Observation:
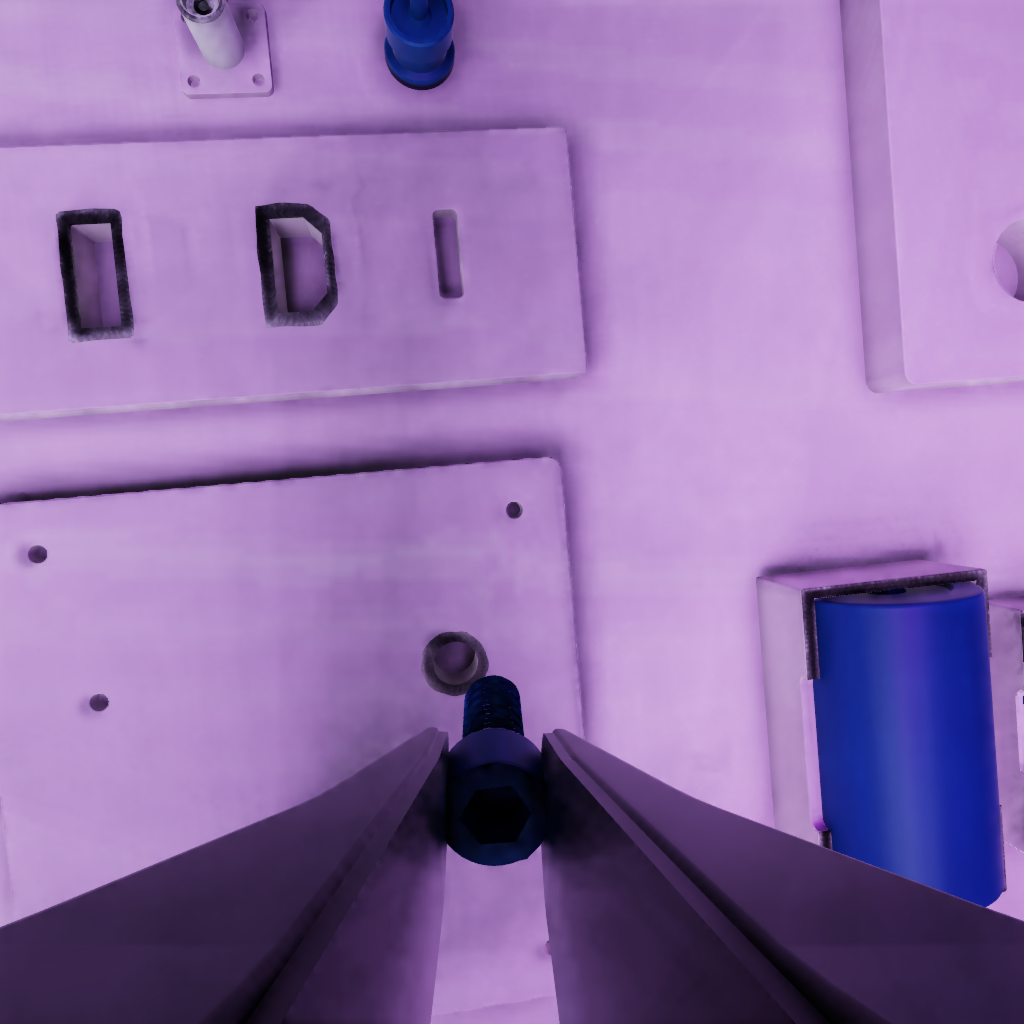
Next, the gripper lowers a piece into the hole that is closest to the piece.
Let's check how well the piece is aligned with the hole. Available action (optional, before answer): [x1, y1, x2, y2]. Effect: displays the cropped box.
[370, 540, 690, 860]
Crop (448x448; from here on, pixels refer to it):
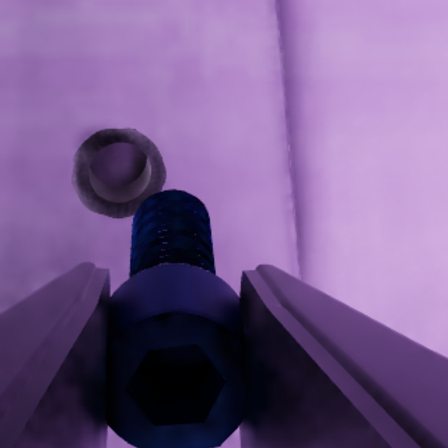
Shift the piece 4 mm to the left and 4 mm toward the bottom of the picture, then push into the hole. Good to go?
No. Swing the piece's rear end 4.3 degrees to the right and 9.5 degrees toward the top of the picture, pivoting on its leading end. Then make that move, and slide it straight in.
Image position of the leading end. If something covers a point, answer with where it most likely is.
(171, 224)
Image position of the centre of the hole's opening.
(120, 173)
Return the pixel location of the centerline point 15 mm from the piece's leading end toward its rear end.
(173, 298)
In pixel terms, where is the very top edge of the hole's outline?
(120, 142)
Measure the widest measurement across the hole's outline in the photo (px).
63
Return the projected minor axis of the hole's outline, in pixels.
61
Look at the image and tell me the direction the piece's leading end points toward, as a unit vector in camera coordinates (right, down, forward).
[-0.04, -0.19, 0.98]
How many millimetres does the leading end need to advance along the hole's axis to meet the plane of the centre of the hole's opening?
Unclear from nearly end-on: about 28 to 44 mm. A look from the side would help.
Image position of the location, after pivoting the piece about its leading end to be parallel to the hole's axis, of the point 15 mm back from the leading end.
(186, 271)
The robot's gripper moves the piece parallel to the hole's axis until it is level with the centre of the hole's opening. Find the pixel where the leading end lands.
(146, 144)
